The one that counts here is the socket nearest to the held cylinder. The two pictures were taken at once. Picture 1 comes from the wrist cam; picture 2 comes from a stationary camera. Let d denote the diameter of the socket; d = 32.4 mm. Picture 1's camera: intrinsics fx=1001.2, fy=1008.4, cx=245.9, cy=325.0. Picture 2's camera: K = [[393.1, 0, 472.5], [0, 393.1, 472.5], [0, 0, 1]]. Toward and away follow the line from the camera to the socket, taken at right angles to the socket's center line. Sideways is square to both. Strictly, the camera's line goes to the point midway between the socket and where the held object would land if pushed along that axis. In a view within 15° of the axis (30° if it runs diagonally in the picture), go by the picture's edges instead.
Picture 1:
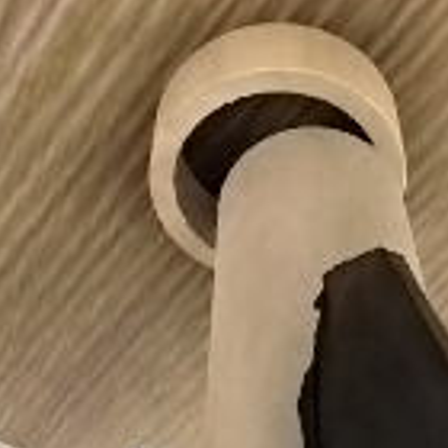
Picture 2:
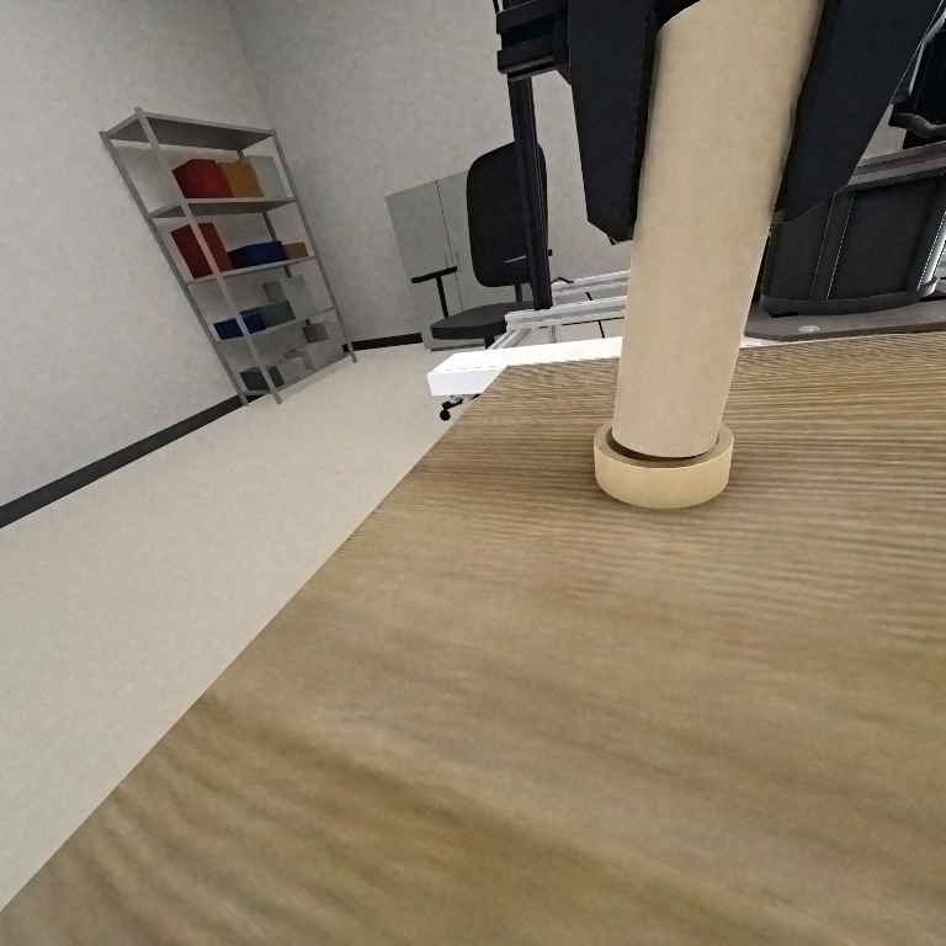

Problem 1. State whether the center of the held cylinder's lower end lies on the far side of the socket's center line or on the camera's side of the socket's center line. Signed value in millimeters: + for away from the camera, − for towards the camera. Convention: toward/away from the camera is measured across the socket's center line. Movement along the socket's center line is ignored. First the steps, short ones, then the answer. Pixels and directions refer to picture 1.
Picture 1: leading end at [310, 212], socket at [277, 185]
Picture 2: leading end at [661, 436], socket at [659, 435]
Let g be the gap along the axis, d the offset away from picture 1's camera, and s the offset to the right in picture 1
s ≈ 5.1 mm
In picture 1 it looks 4.3 mm out along the axis: 0.57 g + 0.82 d - 0.02 s = 4.3
In picture 2 it looks -0.2 mm out along the axis: 0.88 g - 0.29 d - 0.36 s = -0.2
Solving: g = 3.0 mm, d = 3.3 mm
Answer: 3.3
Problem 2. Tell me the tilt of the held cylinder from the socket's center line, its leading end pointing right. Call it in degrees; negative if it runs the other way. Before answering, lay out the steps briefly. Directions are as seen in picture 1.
Leading end at [310, 212]
20 mm back along its center line: [316, 279]
If it were straight, that would be at [314, 294]
The difference has a component of 1.8 px right
At about 7.01 px/mm, that's 1.8 / 7.01 = 0.3 mm
Its back end leans asin(0.3 / 20) = 1° that way, so its leading end points left
Answer: -1
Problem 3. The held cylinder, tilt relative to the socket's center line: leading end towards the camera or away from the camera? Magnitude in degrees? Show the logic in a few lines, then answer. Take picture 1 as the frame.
Leading end at [310, 212]
20 mm back along its center line: [316, 279]
If it were straight, that would be at [314, 294]
The difference has a component of 14.0 px towards the camera
At about 5.38 px/mm, that's 14.0 / 5.38 = 2.6 mm
Its back end leans asin(2.6 / 20) = 7° that way, so its leading end points away from the camera
Answer: away, 7°
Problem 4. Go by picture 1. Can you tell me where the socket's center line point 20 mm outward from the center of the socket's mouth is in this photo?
[278, 265]
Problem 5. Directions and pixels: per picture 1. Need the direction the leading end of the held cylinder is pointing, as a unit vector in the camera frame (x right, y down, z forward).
[0.01, -0.57, 0.82]
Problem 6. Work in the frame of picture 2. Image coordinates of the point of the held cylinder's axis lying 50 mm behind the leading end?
[694, 251]
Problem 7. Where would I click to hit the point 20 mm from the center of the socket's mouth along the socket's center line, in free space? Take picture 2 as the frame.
[661, 376]
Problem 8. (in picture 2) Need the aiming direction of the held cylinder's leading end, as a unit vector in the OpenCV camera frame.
[0.07, 0.87, 0.49]
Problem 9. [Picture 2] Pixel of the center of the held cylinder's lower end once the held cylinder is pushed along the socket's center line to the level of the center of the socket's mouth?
[660, 444]
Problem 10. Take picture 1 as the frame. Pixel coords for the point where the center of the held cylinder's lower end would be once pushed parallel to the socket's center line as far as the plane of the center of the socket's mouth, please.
[309, 201]
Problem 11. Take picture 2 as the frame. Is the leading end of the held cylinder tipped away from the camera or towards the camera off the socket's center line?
towards
